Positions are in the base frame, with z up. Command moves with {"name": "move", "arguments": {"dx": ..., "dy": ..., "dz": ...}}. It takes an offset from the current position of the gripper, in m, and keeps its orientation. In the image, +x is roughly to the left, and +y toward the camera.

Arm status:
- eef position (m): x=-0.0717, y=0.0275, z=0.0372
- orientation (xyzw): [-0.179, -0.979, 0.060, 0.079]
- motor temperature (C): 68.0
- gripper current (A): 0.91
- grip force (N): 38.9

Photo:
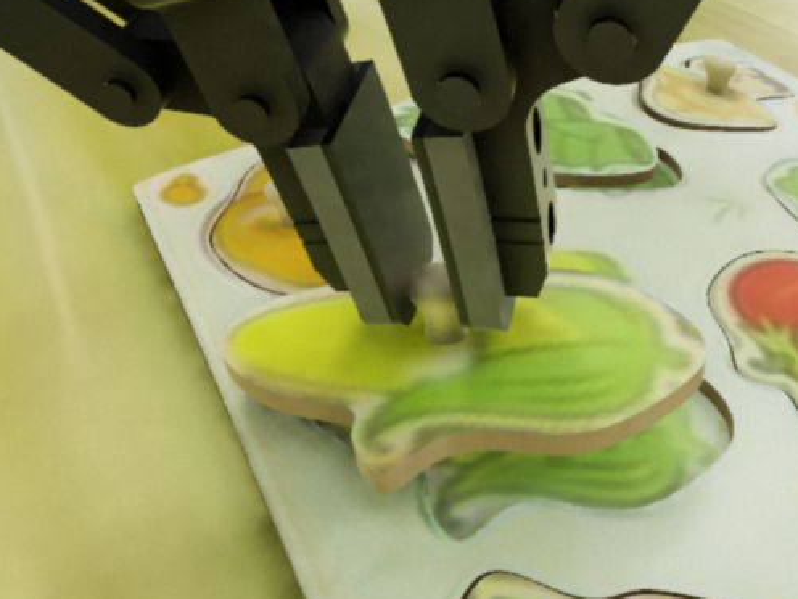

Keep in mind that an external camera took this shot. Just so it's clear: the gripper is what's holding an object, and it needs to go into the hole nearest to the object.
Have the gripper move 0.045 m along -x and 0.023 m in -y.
{"name": "move", "arguments": {"dx": -0.0450, "dy": -0.0230, "dz": 0.0000}}
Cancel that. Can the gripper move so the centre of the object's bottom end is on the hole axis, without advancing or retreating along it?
{"name": "move", "arguments": {"dx": -0.0107, "dy": -0.0030, "dz": 0.0000}}
